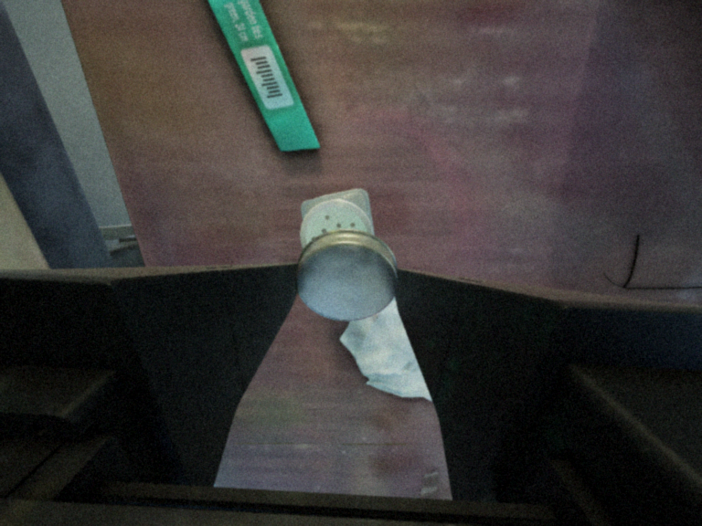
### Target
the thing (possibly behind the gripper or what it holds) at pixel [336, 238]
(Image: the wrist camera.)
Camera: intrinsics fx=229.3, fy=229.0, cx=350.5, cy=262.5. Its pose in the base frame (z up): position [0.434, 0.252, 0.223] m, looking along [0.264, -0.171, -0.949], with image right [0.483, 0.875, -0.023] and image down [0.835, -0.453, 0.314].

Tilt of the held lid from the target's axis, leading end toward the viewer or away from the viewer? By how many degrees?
toward, 16 degrees

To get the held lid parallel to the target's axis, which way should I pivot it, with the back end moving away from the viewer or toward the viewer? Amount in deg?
toward, 16 degrees

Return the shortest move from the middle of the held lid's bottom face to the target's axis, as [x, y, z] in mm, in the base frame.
[-12.8, -0.5, 0.0]

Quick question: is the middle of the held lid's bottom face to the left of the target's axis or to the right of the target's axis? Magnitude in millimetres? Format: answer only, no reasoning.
right, 8.9 mm

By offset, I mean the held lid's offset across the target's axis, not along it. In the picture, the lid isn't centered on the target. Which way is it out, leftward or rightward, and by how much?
Rightward, 8.9 mm

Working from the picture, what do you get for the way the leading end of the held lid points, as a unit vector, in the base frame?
[-0.25, 0.13, -0.96]

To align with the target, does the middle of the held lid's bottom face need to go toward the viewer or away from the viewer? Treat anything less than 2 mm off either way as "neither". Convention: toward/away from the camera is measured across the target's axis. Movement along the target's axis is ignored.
toward

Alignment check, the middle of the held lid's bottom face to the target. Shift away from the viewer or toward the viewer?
toward

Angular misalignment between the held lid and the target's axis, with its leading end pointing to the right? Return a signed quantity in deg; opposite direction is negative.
-4

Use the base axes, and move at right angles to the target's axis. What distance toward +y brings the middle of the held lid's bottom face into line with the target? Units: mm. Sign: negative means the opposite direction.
-0.5
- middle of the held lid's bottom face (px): (347, 272)
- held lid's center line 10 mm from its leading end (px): (346, 286)
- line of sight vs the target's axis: 13 degrees
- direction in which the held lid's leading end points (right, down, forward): [0.02, -0.57, 0.82]
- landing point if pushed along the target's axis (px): (348, 258)
